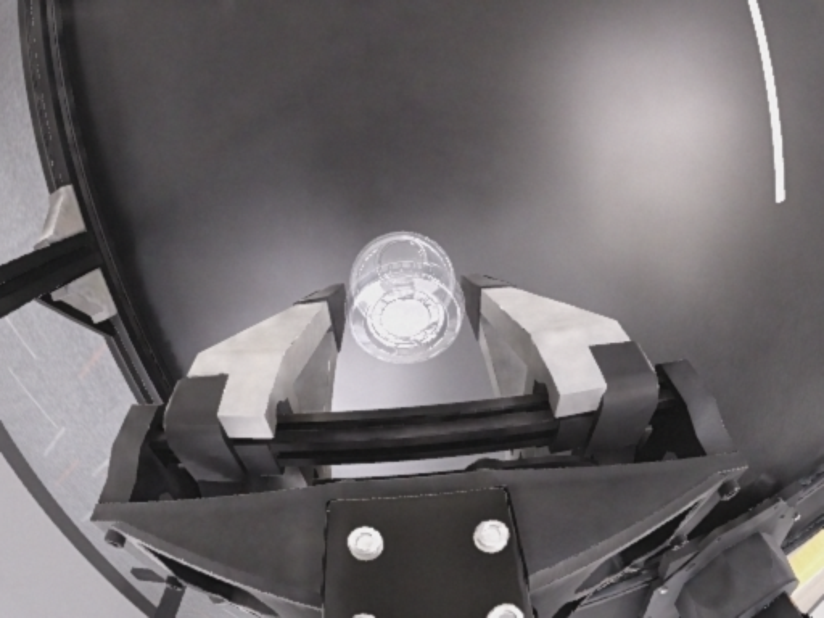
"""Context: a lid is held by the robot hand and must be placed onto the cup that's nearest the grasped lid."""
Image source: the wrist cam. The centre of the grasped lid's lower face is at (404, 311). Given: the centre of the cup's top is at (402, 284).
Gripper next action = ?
Swing the lid's tail end 13.7° toward the camera, pivoting on its leading end. Move the lid 0.5 mm left and 7.1 mm toward the camera. Then push it straight on.
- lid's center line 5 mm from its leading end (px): (405, 318)
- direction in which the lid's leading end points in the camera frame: [-0.06, -0.58, 0.81]
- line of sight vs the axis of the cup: 18.3°
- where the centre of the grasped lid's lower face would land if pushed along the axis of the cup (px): (404, 300)
